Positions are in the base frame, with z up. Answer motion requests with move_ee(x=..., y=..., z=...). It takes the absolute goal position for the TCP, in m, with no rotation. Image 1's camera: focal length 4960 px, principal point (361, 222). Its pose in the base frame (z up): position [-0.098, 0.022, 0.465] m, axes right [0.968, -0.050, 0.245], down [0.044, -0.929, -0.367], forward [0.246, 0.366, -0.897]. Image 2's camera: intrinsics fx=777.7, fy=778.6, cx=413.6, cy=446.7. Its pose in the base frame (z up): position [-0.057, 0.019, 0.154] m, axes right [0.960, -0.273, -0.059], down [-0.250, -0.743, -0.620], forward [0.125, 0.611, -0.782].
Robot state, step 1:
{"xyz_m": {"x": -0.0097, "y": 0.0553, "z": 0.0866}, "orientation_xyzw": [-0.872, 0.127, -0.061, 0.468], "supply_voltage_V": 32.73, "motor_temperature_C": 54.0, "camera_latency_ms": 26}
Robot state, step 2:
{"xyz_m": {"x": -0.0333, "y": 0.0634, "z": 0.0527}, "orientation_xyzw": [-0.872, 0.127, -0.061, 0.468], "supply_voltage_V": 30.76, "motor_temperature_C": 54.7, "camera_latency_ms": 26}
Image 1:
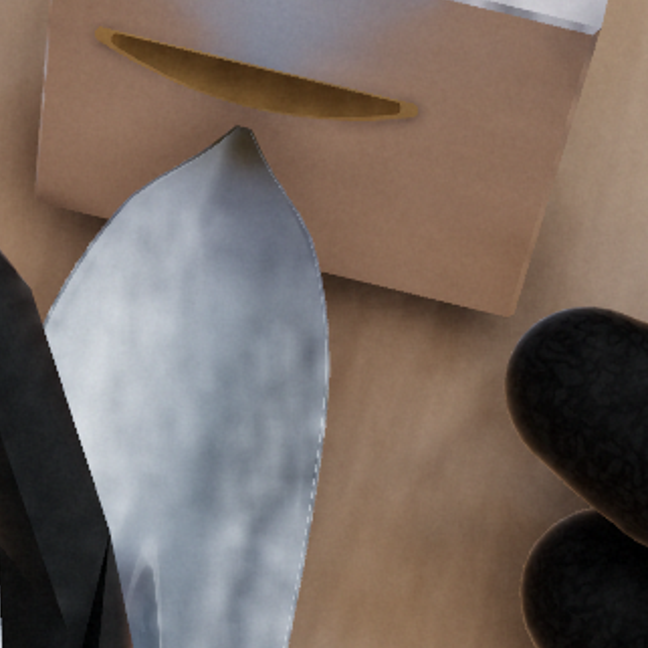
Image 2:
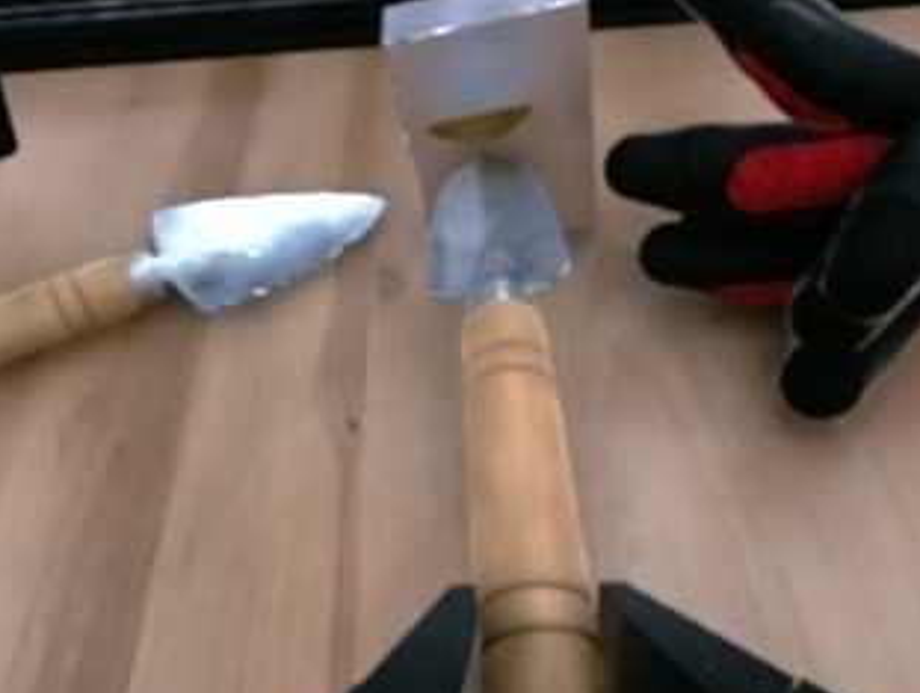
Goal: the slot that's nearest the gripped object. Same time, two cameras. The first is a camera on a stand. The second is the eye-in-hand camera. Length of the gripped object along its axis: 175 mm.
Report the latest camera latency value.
26 ms
